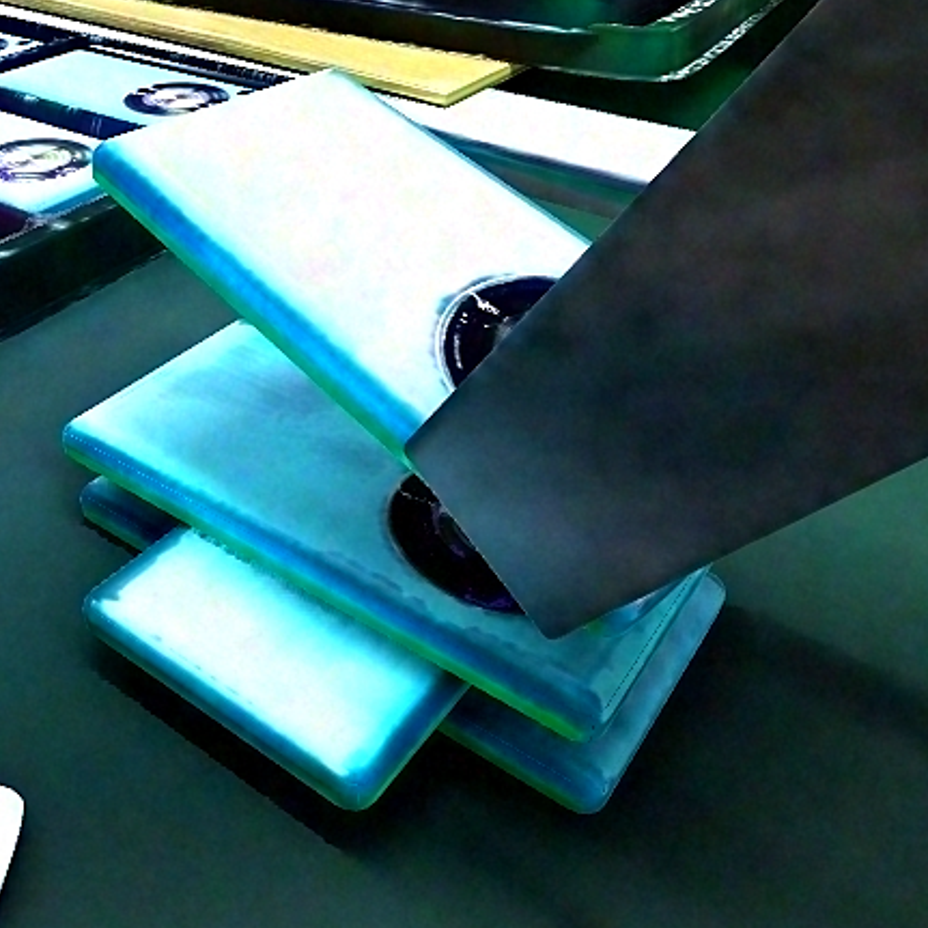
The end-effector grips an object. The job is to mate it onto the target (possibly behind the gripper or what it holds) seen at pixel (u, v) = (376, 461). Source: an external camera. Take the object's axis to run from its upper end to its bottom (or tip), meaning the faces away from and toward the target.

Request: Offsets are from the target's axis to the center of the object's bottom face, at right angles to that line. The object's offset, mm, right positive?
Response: 6.4 mm
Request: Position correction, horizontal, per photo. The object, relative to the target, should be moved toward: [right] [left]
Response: Left
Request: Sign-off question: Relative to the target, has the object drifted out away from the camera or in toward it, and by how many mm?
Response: In toward the camera, 4.2 mm
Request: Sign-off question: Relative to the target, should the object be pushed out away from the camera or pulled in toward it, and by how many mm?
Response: Out away from the camera, 4.2 mm
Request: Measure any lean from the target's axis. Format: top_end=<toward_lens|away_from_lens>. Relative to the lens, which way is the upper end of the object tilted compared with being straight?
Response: top_end=toward_lens
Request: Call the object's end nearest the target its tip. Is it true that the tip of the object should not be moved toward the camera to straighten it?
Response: No
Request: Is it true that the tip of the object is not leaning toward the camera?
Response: Yes
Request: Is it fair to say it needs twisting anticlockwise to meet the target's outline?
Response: Yes
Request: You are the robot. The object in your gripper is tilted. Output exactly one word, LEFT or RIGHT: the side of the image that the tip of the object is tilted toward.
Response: LEFT
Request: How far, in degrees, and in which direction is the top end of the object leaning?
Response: 10° to the right
